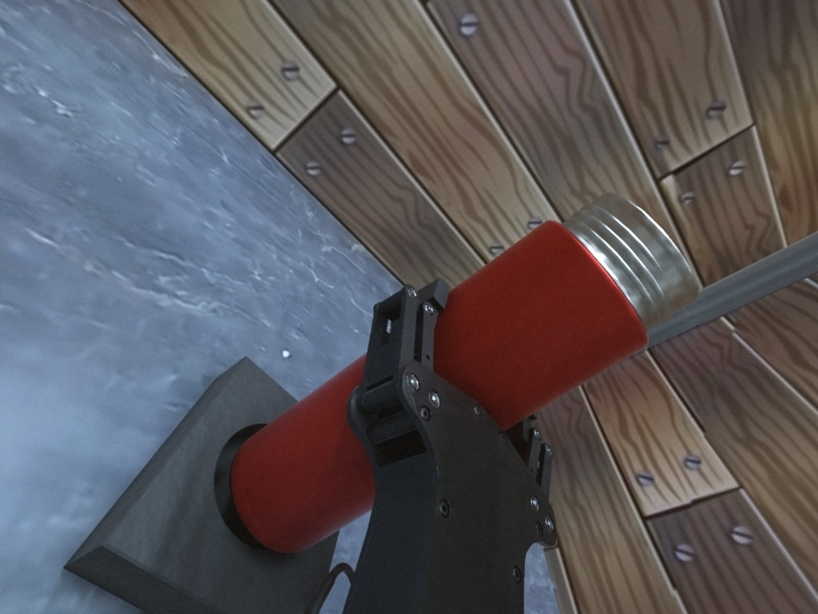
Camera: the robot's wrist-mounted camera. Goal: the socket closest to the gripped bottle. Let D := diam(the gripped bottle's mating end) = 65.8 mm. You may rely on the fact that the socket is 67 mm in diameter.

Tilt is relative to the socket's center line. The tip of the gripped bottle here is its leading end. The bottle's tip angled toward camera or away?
toward
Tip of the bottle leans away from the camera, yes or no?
No
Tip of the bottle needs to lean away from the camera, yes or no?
Yes
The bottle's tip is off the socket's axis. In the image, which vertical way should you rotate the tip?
Up
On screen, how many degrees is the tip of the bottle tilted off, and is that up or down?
5°, down
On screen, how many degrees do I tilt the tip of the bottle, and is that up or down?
5°, up
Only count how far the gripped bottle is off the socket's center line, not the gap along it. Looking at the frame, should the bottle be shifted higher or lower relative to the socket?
Higher
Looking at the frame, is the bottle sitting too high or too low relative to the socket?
Too low
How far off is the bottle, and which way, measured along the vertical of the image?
6.1 mm toward the bottom
